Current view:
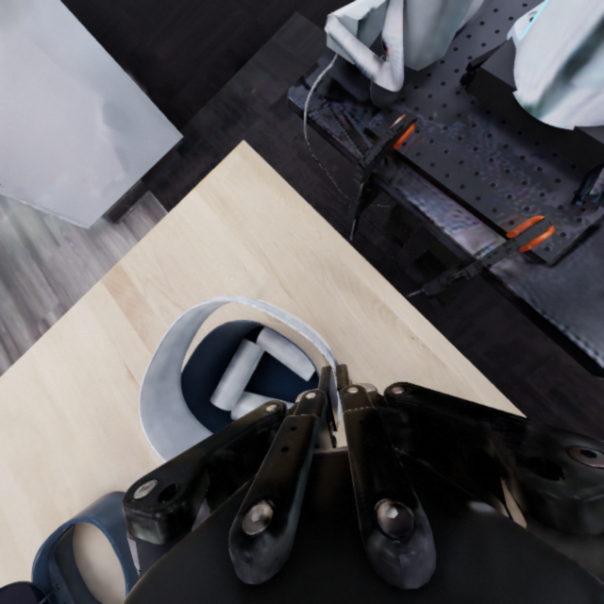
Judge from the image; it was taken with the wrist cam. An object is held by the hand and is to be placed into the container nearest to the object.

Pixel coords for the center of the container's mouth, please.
[244, 398]

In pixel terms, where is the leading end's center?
[255, 379]

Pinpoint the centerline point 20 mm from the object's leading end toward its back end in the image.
[246, 390]

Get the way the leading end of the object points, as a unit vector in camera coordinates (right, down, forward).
[0.11, -0.06, 0.99]

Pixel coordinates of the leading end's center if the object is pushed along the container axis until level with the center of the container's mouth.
[261, 375]

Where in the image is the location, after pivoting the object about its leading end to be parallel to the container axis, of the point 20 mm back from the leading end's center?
[245, 385]

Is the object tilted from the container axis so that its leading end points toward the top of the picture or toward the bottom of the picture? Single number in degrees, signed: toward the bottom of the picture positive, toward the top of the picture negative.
-10

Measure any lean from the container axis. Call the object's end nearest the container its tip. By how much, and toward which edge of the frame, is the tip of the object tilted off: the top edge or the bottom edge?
10° toward the top edge

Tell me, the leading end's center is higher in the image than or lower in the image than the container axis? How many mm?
20.9 mm higher

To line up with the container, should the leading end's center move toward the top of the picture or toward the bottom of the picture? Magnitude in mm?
20.9 mm down

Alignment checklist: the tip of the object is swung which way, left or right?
left

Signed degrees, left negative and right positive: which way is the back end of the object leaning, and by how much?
+3°
